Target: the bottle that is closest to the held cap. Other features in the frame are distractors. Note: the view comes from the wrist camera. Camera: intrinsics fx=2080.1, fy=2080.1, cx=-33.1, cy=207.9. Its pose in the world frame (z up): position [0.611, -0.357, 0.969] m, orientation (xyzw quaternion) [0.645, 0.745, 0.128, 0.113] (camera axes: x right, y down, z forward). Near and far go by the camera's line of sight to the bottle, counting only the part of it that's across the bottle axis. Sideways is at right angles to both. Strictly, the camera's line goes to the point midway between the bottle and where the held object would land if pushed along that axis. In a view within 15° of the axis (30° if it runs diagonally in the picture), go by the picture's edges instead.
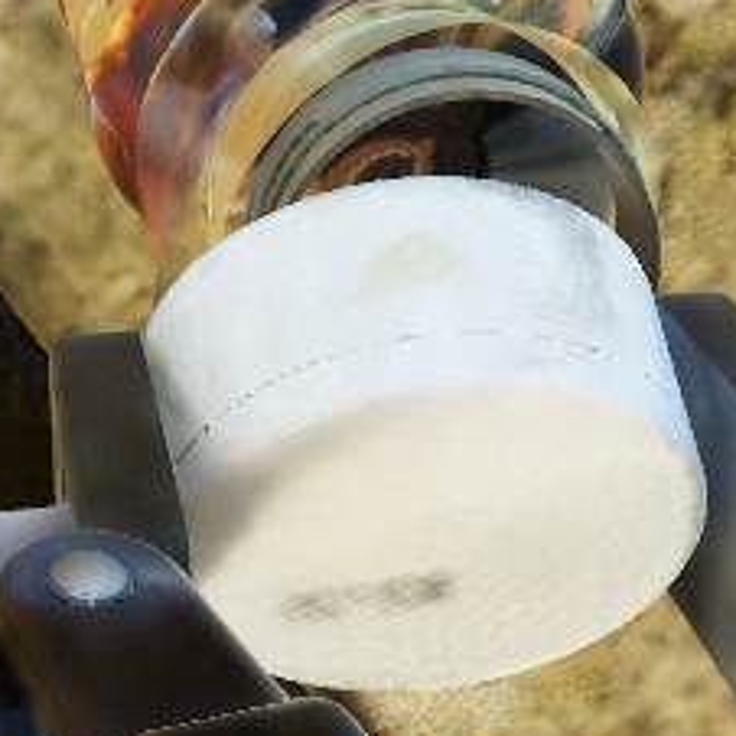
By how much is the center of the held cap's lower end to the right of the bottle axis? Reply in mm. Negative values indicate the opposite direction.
-8

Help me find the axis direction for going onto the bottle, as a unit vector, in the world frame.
[0.00, 0.00, -1.00]

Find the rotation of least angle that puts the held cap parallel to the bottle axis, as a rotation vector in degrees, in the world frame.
[5, -25, 0]

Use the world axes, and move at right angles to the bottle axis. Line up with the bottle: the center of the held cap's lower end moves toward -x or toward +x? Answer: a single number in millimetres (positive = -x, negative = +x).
4

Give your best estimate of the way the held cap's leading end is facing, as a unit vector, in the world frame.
[-0.43, -0.09, -0.90]

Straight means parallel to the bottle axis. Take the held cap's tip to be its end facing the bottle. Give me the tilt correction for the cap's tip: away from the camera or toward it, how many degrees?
Away from the camera, 24°

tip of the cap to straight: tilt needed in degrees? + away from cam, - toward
+24°

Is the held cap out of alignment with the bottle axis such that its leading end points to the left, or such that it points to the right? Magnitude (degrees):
11° right

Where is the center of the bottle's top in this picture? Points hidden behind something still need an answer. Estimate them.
[463, 277]

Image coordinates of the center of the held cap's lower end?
[391, 356]

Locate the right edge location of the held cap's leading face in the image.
[644, 273]

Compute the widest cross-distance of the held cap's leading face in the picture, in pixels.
521

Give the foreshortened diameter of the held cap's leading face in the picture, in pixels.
326

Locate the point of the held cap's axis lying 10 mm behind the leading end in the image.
[413, 455]

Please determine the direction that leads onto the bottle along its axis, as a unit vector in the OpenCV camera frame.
[0.00, -0.34, 0.94]

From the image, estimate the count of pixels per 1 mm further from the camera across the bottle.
10.9

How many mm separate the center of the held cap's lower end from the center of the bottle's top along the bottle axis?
10 mm

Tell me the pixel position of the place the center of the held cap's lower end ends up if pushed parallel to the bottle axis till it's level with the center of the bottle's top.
[369, 308]

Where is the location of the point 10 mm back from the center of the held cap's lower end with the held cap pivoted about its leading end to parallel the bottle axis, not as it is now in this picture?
[416, 409]
